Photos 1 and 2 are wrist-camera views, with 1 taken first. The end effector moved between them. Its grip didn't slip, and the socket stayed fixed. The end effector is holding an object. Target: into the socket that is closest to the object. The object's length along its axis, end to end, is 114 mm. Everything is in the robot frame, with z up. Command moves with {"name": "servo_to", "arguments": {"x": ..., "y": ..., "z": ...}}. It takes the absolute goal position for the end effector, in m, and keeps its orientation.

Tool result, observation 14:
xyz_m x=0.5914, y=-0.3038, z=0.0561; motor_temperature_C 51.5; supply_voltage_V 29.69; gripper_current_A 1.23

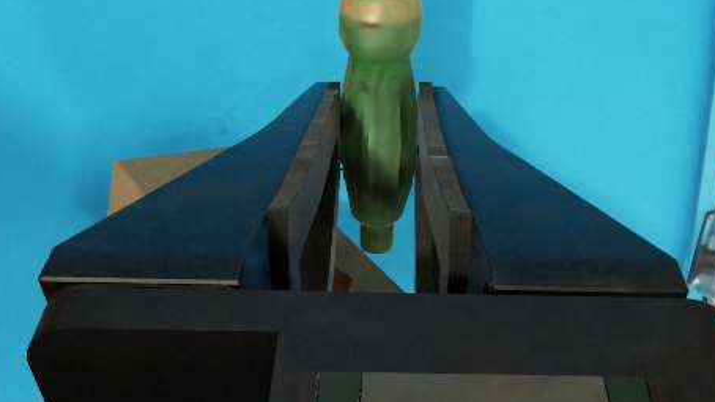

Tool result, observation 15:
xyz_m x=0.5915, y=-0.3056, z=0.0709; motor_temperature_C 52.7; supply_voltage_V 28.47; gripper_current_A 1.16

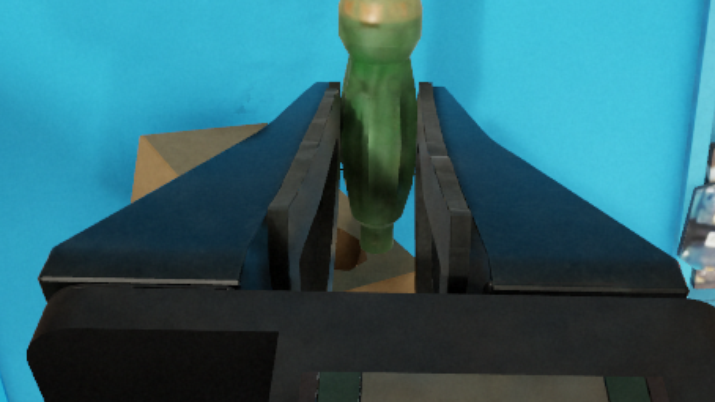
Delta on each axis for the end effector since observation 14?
x=0.0001, y=-0.0018, z=0.0148
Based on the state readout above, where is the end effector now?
x=0.5915, y=-0.3056, z=0.0709
